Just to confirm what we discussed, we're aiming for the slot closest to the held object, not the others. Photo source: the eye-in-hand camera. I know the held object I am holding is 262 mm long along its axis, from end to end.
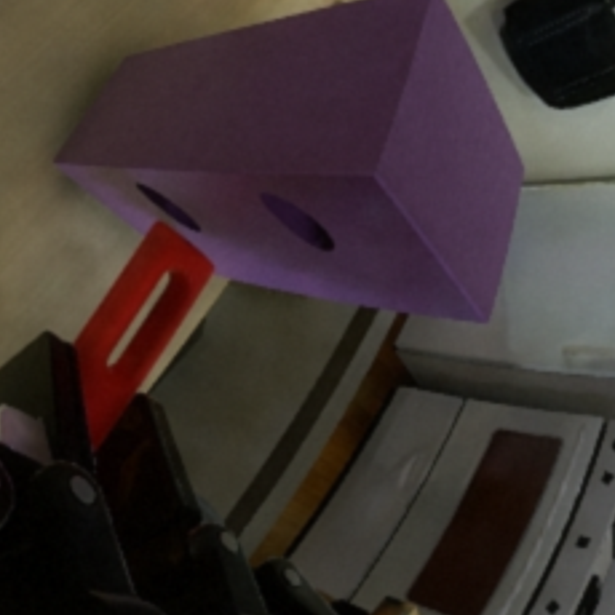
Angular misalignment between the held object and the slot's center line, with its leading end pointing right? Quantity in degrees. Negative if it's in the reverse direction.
4.2
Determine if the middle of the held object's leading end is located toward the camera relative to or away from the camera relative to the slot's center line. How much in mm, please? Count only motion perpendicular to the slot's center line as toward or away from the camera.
Hard to tell from this view: probably between 8.0 mm toward and 3.0 mm away. I'd look again from closer, or from another side.
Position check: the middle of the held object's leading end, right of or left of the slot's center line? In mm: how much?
Right, 8.3 mm
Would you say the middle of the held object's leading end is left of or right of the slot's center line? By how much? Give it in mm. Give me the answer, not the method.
Right, 8.3 mm
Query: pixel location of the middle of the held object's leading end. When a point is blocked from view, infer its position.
[190, 242]
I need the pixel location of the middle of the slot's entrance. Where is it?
[170, 208]
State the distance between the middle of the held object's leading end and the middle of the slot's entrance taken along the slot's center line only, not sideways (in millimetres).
6.6 mm
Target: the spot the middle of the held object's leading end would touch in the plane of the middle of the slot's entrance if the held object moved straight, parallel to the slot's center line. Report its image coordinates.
[202, 219]
